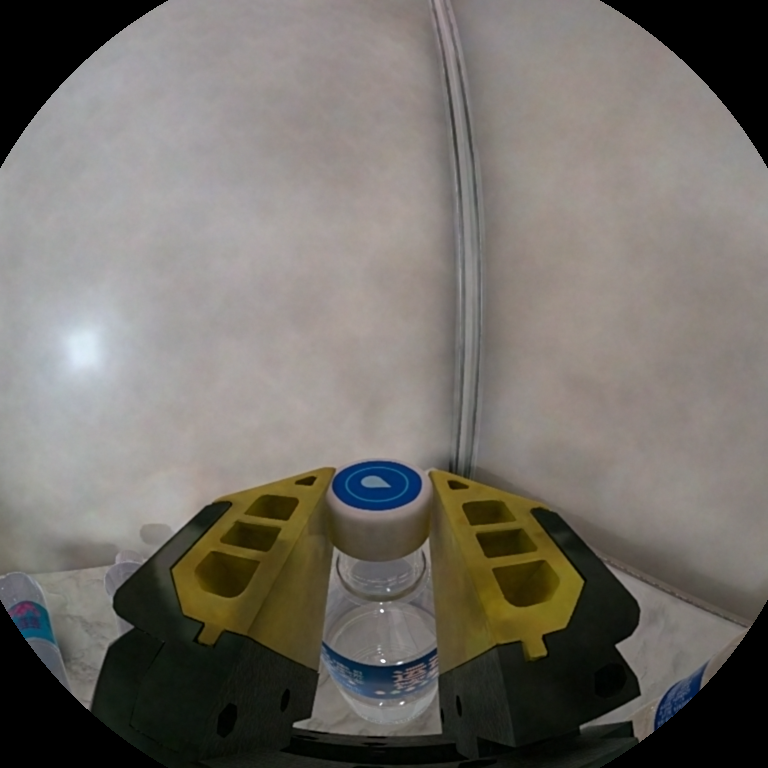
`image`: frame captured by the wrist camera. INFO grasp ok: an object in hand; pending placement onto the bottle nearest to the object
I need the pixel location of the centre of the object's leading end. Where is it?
[378, 524]
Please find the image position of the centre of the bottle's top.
[379, 533]
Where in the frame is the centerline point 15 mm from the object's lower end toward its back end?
[377, 483]
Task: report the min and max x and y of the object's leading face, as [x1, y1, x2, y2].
[326, 494, 430, 562]
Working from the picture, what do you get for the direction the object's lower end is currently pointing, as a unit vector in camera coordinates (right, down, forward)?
[0.02, 0.96, 0.27]
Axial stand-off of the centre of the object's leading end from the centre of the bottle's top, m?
0.0058 m
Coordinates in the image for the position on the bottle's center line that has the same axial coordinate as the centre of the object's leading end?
[378, 520]
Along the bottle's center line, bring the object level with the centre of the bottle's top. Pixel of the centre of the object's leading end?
[379, 537]
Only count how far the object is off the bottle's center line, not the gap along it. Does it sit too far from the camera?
No.
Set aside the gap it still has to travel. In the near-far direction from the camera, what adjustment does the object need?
Move it farther from the camera.
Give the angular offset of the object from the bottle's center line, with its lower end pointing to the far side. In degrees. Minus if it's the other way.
-1
